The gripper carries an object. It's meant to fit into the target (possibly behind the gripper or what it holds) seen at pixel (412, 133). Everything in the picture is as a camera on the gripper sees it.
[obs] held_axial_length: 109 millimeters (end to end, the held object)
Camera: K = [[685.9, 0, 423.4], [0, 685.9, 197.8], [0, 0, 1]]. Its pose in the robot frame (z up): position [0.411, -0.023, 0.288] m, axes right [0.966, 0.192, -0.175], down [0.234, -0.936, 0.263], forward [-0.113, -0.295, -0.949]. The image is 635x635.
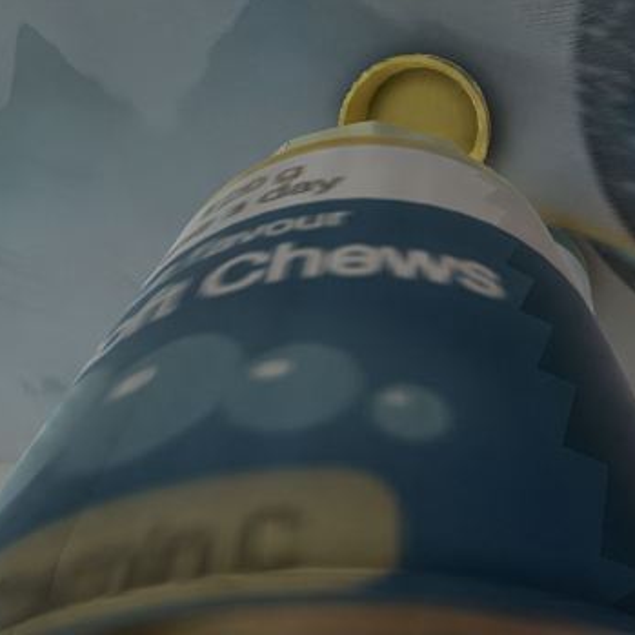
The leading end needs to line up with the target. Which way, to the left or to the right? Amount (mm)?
21.8 mm left

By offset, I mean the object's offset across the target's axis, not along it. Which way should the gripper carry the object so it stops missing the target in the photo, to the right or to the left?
It should carry it to the left.

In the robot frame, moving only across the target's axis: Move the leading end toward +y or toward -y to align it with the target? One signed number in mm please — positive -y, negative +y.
+7.3

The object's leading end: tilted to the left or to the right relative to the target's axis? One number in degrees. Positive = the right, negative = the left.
-13

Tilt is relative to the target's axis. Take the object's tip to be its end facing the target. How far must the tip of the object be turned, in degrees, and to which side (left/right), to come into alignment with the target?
13 degrees, right

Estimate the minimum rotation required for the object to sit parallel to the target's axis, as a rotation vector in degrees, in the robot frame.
[-4, -14, 0]

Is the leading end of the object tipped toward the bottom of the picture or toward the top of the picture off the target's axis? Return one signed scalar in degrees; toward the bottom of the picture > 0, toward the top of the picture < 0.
-6

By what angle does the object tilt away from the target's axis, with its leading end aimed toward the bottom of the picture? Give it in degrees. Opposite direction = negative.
-6

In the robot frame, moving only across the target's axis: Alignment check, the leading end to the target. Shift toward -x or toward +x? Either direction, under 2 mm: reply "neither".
-x

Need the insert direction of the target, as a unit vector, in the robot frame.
[0.00, 0.00, -1.00]

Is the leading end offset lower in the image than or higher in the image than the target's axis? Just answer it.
Higher
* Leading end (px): [370, 264]
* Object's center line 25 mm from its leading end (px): [367, 342]
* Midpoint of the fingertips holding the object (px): [352, 617]
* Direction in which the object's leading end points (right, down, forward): [-0.06, -0.37, 0.93]
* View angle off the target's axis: 15°

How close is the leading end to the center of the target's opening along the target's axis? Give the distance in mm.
Unclear from nearly end-on: roughly 145 to 173 mm. A look from the side would help.
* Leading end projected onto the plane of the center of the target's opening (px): [466, 127]
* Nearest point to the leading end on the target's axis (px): [258, 272]
